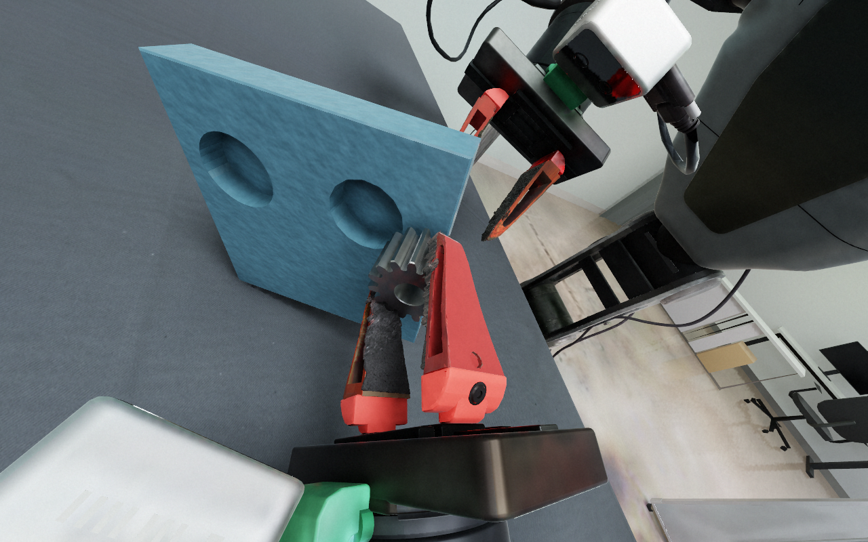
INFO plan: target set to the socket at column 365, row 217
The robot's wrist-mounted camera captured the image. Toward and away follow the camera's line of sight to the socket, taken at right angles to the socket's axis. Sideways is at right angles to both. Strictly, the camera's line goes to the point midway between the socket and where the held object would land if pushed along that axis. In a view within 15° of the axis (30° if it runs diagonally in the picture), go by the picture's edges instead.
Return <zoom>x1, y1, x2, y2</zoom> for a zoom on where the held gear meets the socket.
<zoom>210, 90, 590, 470</zoom>
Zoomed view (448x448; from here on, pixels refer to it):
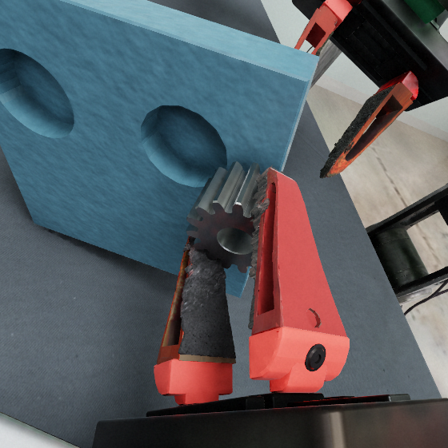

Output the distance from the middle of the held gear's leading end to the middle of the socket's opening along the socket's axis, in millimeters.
10.3

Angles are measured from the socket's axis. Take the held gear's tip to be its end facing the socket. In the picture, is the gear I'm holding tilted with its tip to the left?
Yes

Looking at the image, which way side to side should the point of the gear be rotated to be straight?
Right

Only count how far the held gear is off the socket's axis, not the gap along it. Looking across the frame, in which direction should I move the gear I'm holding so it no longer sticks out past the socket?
To the left.

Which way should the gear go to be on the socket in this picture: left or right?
left

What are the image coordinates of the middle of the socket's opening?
[183, 149]

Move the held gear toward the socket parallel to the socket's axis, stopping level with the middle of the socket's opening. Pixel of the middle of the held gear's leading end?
[258, 186]

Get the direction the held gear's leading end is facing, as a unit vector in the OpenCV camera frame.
[0.22, -0.68, 0.70]

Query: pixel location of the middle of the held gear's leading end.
[251, 199]

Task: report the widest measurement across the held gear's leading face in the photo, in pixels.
94

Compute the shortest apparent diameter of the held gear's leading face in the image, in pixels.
67

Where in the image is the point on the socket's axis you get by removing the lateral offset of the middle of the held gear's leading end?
[173, 161]

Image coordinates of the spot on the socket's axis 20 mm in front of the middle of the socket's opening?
[162, 174]

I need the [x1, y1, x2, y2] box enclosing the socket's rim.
[140, 105, 226, 186]

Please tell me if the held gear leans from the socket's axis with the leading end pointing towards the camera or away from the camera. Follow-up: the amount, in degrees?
0.7 degrees towards
